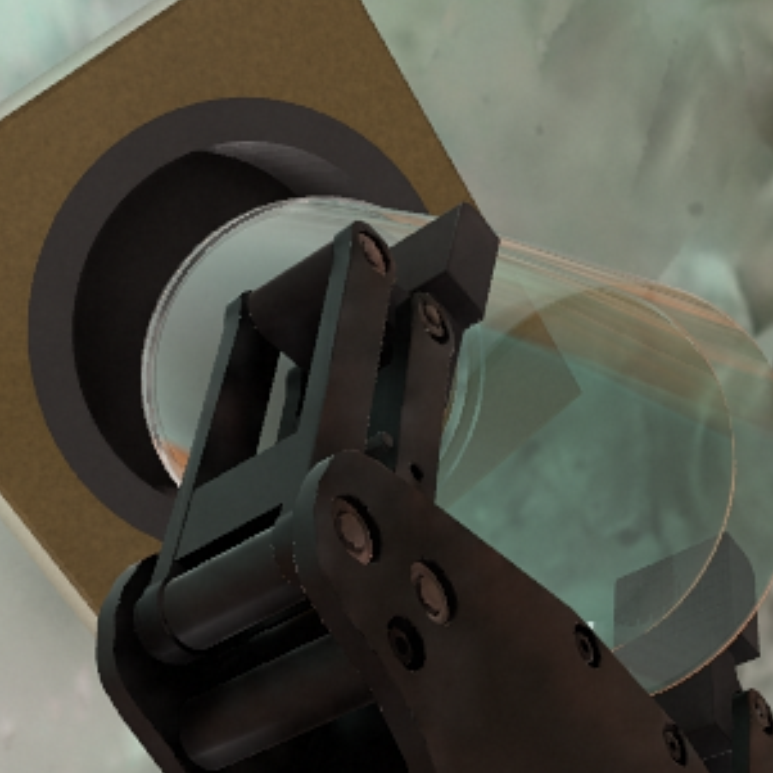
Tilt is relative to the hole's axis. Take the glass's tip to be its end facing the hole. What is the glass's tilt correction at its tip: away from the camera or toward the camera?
The tip needs 4° toward the camera.
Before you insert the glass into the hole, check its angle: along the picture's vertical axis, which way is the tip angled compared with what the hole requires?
Up
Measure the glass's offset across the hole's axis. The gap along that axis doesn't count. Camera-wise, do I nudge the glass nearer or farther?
nearer
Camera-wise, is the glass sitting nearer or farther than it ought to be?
farther
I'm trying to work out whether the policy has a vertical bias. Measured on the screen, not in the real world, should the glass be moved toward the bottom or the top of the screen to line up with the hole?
Top
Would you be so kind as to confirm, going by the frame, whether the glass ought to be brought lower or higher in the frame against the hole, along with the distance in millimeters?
Higher, 5.7 mm
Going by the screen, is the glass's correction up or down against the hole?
The correction is up on the screen.
